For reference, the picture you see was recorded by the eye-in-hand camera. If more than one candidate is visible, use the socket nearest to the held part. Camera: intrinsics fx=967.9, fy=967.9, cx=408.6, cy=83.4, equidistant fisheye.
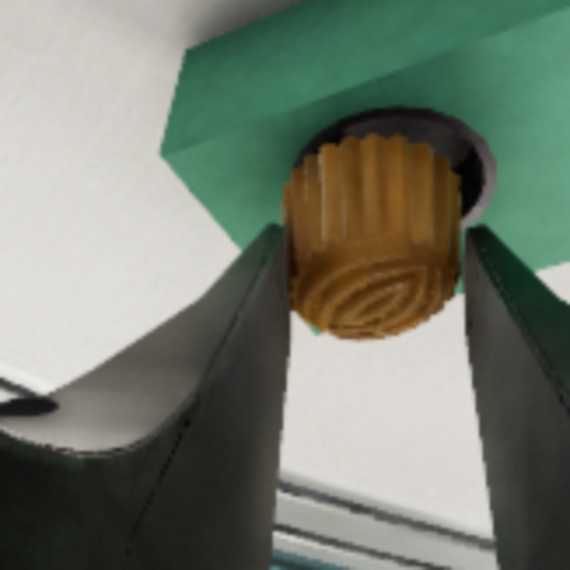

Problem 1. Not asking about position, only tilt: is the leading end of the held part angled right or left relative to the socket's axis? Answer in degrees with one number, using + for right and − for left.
-1

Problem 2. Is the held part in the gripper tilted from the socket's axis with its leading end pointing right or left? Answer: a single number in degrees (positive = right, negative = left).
-1

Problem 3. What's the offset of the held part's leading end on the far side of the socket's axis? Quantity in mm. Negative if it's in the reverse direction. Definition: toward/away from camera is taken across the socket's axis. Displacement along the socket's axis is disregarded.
0

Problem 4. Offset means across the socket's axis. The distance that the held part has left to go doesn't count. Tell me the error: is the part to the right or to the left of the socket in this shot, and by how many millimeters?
To the left, 4 millimeters

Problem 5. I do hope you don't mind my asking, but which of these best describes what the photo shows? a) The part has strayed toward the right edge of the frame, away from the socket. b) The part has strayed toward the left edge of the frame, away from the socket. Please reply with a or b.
b
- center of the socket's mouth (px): (393, 185)
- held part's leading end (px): (370, 197)
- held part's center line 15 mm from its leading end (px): (371, 269)
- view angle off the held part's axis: 46°
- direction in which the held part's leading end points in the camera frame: [-0.04, -0.64, 0.77]
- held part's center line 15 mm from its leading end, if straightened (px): (369, 268)
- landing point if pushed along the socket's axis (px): (370, 184)
